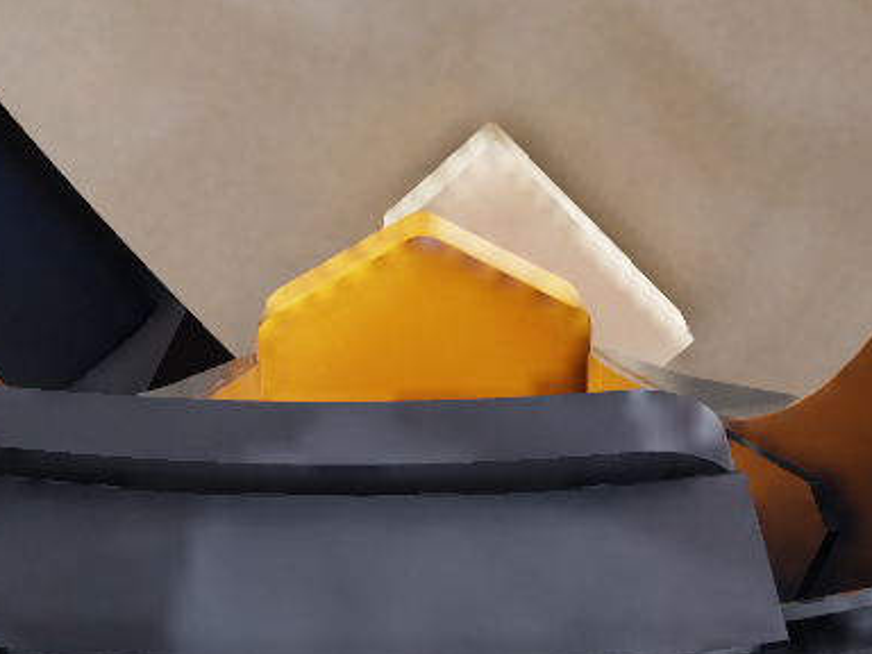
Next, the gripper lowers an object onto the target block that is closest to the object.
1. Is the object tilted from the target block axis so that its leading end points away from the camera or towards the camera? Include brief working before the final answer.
If it were straight, the object would be seen about 27° from end-on
It's seen about 22° from end-on
Its rear end leans 27 - 22 = 5° towards the camera, so its leading end points away from the camera
So: away
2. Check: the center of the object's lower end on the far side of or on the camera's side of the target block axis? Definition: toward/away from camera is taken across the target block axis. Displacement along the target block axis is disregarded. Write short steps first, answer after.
Leading end at x=424, y=374, target block at x=543, y=295
Gap along the axis ≈ 34.4 mm
Pushed straight on, it lands at x=422, y=290
Its miss has a component of 24.5 px towards the camera
Scale that way ≈ 4.85 px/mm
Offset = 24.5 / 4.85 = 5.1 mm
So: camera's side
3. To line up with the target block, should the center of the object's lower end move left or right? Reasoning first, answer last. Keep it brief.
Leading end at x=424, y=374, target block at x=543, y=295
Gap along the axis ≈ 34.4 mm
Pushed straight on, it lands at x=422, y=290
Its miss has a component of 119.1 px left
Scale that way ≈ 5.4 px/mm
Offset = 119.1 / 5.4 = 22.1 mm
So: right
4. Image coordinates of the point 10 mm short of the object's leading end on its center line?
x=425, y=398
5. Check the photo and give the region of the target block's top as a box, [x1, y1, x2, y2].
[378, 136, 698, 435]
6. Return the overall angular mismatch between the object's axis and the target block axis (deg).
6°
